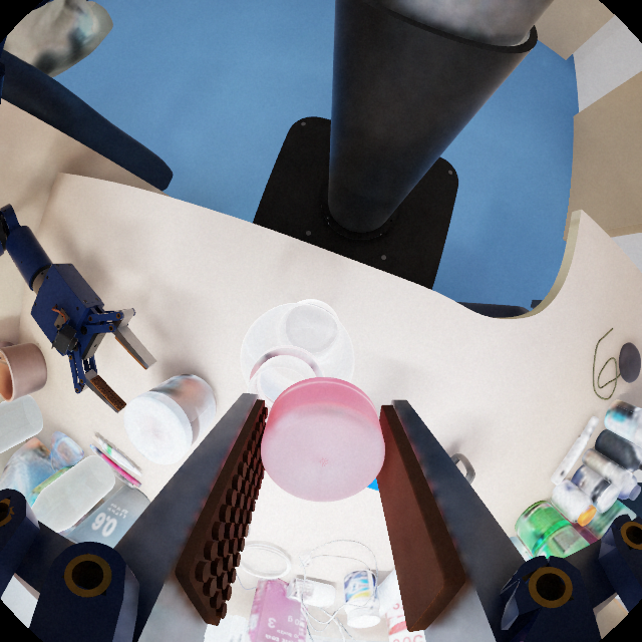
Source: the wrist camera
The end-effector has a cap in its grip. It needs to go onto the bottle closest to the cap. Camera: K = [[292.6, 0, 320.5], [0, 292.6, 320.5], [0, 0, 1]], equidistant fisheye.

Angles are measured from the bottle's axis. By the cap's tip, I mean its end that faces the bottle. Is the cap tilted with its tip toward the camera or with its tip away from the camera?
It's tilted 4.1° with its tip toward the camera.

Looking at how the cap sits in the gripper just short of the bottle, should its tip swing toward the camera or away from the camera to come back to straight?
Its tip should swing 4.1° away from the camera.

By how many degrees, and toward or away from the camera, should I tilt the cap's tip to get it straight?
4.1 degrees, away from the camera.

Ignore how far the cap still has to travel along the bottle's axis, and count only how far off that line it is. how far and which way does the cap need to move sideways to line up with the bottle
15.2 mm left

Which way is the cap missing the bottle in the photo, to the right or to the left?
It's missing it to the right.

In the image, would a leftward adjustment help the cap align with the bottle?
Yes
